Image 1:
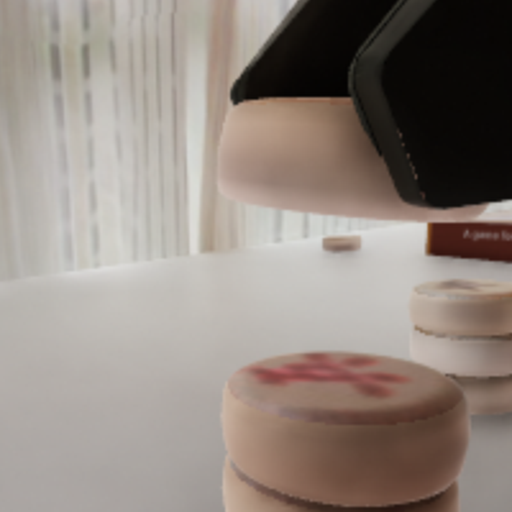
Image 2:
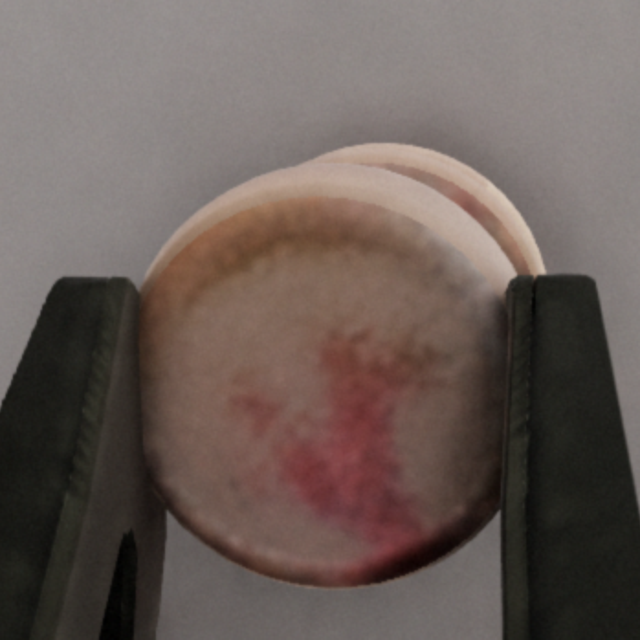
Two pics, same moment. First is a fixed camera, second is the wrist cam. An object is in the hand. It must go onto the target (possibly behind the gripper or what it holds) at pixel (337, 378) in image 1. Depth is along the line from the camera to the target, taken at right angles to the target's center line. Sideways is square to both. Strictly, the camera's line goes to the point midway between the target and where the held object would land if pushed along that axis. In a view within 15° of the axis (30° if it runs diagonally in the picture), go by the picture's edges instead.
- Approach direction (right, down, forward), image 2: [0.10, -0.02, 0.99]
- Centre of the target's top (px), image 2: x=372, y=329
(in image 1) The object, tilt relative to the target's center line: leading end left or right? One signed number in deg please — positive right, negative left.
-9.5
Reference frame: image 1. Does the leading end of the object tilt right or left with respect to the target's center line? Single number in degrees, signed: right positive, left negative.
-9.5
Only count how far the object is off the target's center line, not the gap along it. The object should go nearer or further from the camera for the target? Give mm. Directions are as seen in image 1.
Further, 2 mm.
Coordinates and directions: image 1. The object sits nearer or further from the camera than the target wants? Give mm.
Nearer, 2 mm.
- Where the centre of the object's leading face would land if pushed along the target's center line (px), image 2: x=347, y=316
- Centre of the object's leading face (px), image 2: x=338, y=352
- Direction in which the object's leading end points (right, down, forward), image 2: [0.17, -0.17, 0.97]
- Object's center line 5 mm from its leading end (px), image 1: x=349, y=159
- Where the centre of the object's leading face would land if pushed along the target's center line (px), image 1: x=337, y=384
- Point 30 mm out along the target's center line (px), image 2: x=364, y=390
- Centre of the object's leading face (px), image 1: x=339, y=208
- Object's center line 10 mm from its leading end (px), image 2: x=322, y=397
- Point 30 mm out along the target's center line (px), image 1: x=341, y=109
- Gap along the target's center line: 20 mm
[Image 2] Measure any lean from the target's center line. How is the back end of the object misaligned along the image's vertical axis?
Tilted down
